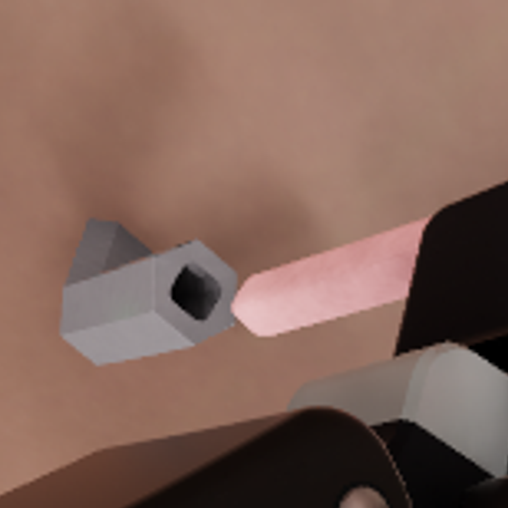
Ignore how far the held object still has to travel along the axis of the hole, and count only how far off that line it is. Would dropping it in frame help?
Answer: No

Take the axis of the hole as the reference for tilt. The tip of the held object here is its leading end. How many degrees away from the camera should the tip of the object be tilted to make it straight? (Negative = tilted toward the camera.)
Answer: 5.7°

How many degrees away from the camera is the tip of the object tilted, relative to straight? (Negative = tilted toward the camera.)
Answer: -5.7°

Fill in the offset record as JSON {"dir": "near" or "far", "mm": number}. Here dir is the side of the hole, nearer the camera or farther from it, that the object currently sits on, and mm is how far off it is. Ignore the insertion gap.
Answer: {"dir": "near", "mm": 4.5}

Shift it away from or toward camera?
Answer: Away

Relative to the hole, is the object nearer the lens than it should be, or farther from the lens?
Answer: Nearer
